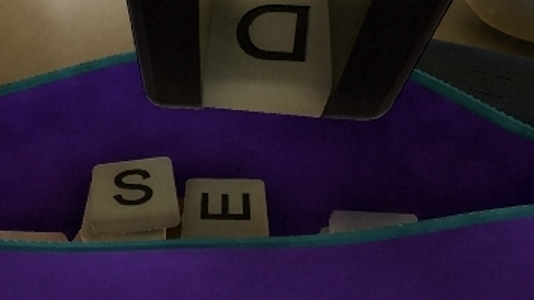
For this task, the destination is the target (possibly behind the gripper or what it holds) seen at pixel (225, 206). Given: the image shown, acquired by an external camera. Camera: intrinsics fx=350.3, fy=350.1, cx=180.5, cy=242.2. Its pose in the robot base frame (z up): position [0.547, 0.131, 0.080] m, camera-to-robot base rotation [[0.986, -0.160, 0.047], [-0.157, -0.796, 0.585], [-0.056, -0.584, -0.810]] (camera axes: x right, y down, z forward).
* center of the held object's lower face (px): x=265, y=64
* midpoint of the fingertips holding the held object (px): x=266, y=65
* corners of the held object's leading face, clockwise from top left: x=210, y=18, x=337, y=25, x=333, y=121, x=186, y=107
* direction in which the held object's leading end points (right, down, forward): [0.08, 0.43, 0.90]
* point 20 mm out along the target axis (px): x=230, y=131
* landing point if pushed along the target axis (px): x=243, y=219
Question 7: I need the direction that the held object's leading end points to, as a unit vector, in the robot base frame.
[0.05, 0.17, -0.98]
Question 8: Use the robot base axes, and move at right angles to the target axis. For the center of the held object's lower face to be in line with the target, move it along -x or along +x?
-x
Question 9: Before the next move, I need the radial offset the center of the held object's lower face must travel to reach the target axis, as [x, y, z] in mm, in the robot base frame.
[-3.2, 4.5, 0.0]
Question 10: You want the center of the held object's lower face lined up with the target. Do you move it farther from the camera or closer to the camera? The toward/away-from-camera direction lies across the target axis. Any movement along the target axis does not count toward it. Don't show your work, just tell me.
farther
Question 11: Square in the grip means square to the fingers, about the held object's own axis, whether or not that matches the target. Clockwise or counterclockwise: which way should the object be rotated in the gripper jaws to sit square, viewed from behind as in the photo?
Counterclockwise
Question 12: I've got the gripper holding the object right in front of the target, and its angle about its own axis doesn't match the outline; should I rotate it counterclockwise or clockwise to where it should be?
Rotate it 9° counterclockwise.
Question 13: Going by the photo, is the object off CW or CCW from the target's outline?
It's off 9° CW.
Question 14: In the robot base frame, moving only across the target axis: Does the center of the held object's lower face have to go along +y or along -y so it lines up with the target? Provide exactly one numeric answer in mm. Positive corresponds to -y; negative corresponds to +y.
-4.5
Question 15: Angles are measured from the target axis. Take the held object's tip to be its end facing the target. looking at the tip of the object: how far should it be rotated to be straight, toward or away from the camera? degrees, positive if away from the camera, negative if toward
-10°
